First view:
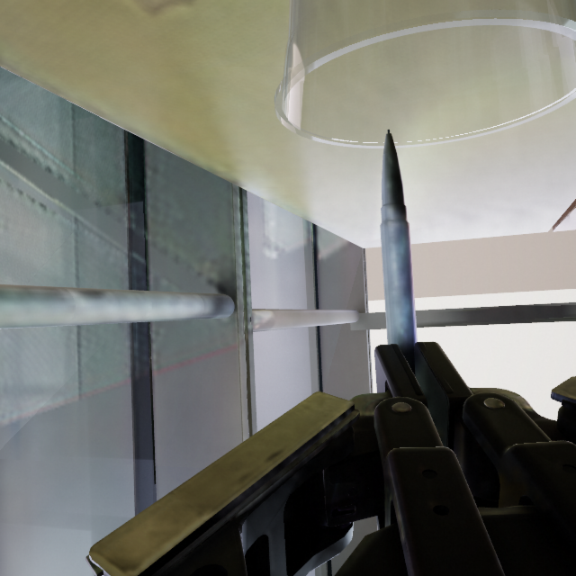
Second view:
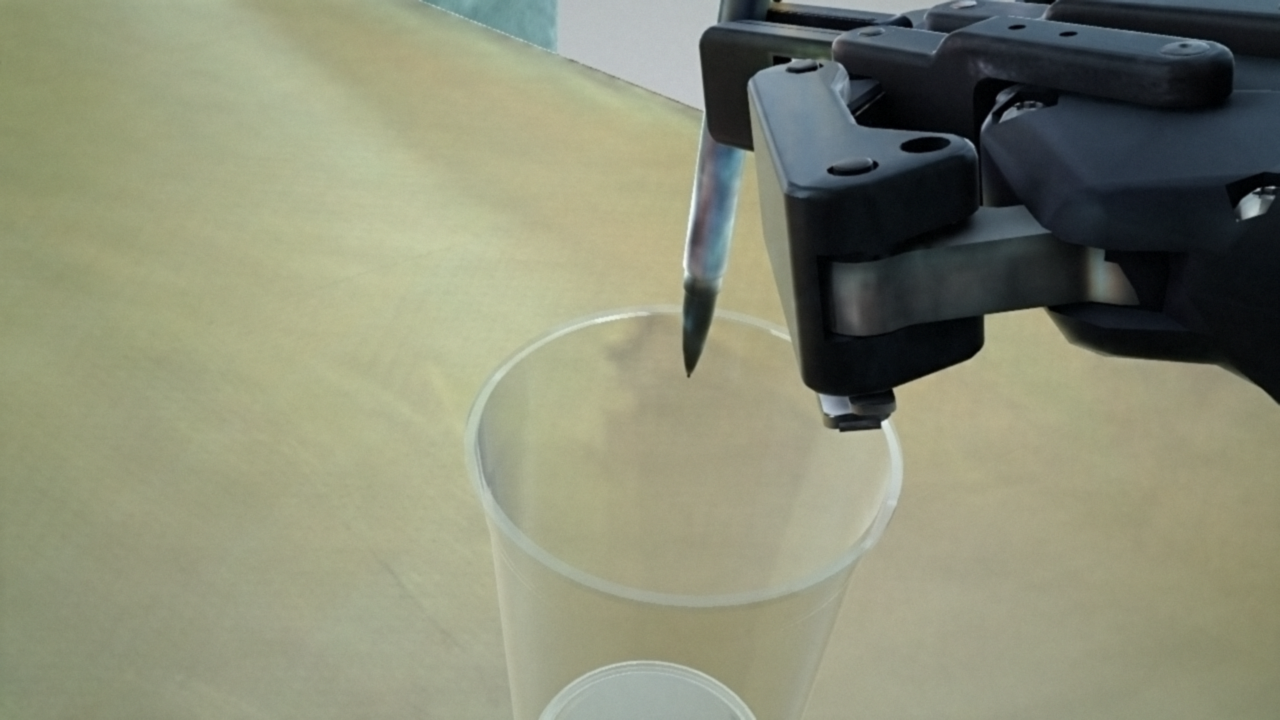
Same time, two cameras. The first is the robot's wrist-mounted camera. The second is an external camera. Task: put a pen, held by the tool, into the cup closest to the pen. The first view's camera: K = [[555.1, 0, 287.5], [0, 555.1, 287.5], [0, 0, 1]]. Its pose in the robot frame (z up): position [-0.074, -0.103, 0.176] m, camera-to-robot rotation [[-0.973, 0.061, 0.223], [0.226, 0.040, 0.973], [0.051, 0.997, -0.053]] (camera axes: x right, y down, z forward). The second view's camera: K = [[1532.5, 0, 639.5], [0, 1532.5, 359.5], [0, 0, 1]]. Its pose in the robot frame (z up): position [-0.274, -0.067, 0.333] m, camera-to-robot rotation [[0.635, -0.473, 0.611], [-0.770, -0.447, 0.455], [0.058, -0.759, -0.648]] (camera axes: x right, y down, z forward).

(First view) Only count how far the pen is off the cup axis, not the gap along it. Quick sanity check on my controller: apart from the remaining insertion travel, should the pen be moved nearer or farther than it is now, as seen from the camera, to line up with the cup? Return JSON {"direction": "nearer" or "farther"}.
{"direction": "nearer"}

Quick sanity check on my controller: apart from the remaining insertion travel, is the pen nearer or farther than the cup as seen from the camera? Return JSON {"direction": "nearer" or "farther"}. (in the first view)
{"direction": "farther"}

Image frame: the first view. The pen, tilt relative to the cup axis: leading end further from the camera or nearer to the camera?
Further

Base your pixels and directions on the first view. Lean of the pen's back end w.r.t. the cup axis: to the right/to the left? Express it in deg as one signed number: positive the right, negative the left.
0

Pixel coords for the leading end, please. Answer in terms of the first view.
x=388, y=129

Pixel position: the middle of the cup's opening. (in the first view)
x=428, y=100

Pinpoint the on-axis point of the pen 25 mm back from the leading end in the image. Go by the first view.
x=393, y=207

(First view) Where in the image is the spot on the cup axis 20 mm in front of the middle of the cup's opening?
x=432, y=167

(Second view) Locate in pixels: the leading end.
x=688, y=376

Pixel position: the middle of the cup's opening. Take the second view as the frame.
x=684, y=439

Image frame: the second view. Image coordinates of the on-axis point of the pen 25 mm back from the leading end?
x=702, y=286

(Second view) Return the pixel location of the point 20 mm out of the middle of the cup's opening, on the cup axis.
x=692, y=366

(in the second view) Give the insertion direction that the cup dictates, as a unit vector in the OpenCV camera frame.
[-0.06, 0.76, 0.65]

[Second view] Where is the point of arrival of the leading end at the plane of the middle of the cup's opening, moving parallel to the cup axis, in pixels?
x=687, y=391

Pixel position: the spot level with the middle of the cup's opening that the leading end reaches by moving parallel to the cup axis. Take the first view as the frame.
x=387, y=116
